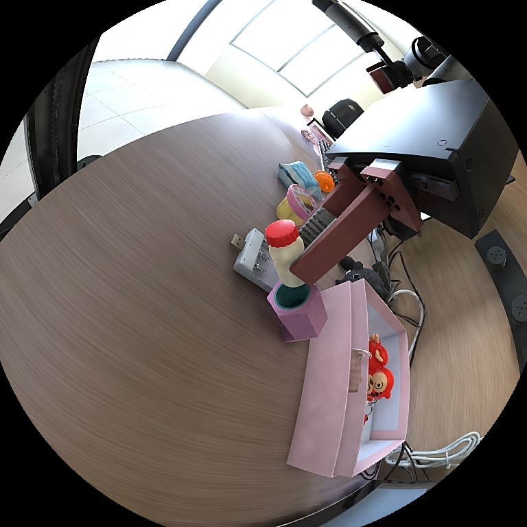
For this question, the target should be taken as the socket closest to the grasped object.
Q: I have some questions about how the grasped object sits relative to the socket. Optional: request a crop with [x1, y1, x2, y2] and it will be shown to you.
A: [230, 210, 370, 350]
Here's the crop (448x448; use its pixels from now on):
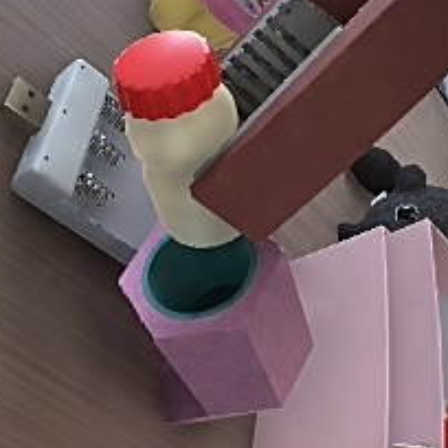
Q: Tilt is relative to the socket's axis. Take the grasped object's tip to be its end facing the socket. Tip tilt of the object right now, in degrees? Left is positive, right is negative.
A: +5°
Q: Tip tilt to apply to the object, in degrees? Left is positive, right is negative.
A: -5°
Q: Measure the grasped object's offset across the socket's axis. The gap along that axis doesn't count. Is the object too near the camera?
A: No
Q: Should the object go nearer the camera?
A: Yes
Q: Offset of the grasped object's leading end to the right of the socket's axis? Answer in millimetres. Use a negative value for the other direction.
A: +8.2
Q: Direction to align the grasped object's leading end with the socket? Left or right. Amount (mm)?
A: Left, 8.2 mm
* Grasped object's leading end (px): [210, 212]
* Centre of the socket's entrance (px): [198, 267]
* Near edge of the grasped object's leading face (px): [227, 245]
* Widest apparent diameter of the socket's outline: 108 px
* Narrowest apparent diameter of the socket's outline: 83 px
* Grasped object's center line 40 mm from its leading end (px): [166, 76]
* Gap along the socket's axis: 3.9 mm
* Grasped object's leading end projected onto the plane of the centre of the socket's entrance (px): [215, 222]
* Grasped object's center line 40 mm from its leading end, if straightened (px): [150, 82]
